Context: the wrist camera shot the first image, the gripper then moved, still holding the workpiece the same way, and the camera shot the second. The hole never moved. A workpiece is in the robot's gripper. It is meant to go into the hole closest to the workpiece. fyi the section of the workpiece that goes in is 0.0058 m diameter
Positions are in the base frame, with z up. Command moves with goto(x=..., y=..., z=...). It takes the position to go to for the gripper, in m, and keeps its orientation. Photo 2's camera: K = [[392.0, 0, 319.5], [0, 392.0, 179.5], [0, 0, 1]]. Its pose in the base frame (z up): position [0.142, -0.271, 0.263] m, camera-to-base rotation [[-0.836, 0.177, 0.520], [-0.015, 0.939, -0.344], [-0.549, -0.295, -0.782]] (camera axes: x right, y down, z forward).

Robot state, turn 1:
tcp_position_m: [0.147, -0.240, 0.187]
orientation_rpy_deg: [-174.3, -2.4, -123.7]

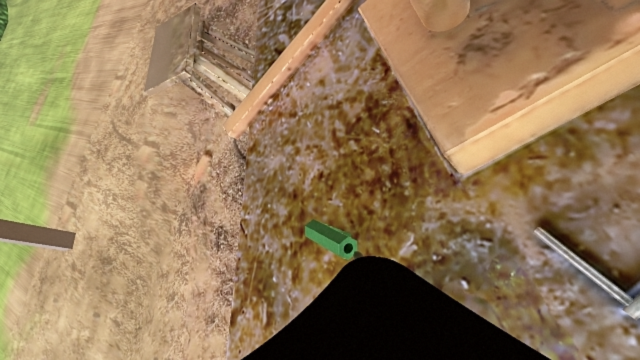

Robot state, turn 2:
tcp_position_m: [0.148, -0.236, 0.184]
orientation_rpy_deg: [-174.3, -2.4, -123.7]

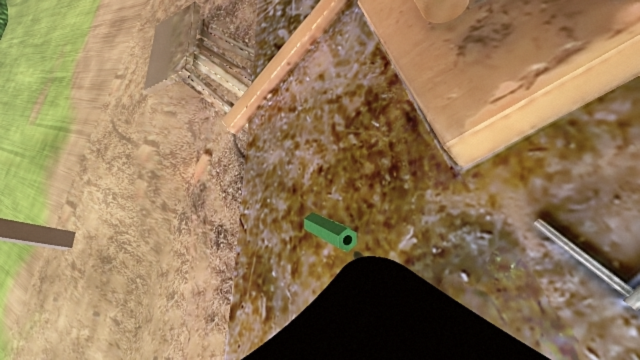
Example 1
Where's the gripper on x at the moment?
0.148
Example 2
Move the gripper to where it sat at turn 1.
goto(x=0.147, y=-0.240, z=0.187)
